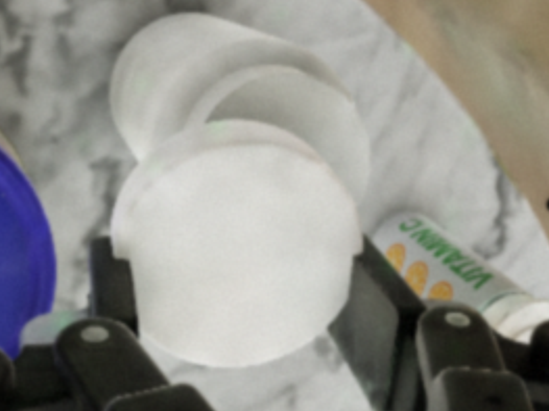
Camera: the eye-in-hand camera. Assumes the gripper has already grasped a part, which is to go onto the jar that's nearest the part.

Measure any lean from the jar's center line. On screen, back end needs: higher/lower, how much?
Higher, 4°
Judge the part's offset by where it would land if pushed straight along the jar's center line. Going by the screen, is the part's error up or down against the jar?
The error is down on the screen.
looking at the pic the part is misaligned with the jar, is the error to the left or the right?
to the left
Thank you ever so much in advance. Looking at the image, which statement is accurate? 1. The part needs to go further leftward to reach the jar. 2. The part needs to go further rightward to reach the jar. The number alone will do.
2
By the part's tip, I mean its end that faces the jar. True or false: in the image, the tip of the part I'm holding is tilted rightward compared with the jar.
True
